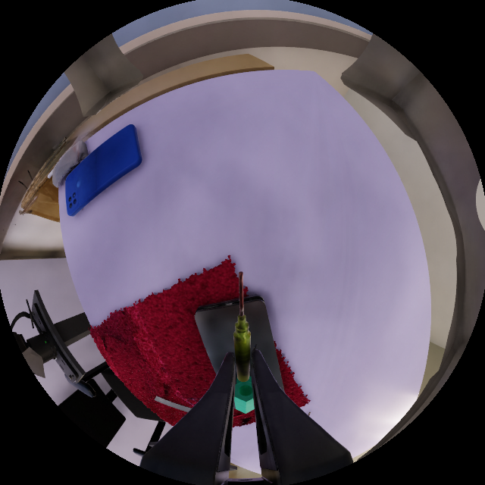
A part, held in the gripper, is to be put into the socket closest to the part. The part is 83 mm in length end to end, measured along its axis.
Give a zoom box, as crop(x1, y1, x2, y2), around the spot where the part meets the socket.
crop(210, 320, 310, 420)
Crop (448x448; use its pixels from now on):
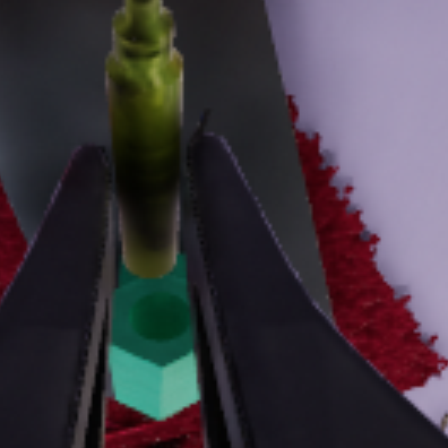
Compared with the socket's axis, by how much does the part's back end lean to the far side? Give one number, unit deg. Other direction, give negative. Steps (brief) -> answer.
Leading end at (150, 259)
50 mm back along its center line: (143, 47)
If it were straight, that would be at (148, 67)
The difference has a component of 21.1 px to the far side
At about 6.69 px/mm, that's 21.1 / 6.69 = 3.2 mm
Its back end leans asin(3.2 / 50) = 4° that way, so its leading end points to the near side
So: 4
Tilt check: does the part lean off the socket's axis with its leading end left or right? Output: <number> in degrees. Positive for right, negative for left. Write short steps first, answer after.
Leading end at (150, 259)
50 mm back along its center line: (143, 47)
If it were straight, that would be at (148, 67)
The difference has a component of 5.2 px left
At about 9.21 px/mm, that's 5.2 / 9.21 = 0.6 mm
Its back end leans asin(0.6 / 50) = 1° that way, so its leading end points right
So: 1
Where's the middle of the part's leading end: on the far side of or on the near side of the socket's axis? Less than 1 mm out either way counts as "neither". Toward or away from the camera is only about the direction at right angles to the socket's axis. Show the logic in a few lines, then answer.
Leading end at (150, 259), socket at (160, 316)
Gap along the axis ≈ 21.6 mm
Pushed straight in, it lands at (150, 306)
Its miss has a component of 10.1 px to the far side
Scale that way ≈ 4.81 px/mm
Offset = 10.1 / 4.81 = 2.1 mm
So: Far side
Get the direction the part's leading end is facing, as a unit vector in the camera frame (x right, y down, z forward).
[0.02, 0.96, 0.27]
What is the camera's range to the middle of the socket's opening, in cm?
14.7 cm
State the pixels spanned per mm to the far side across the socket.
4.8
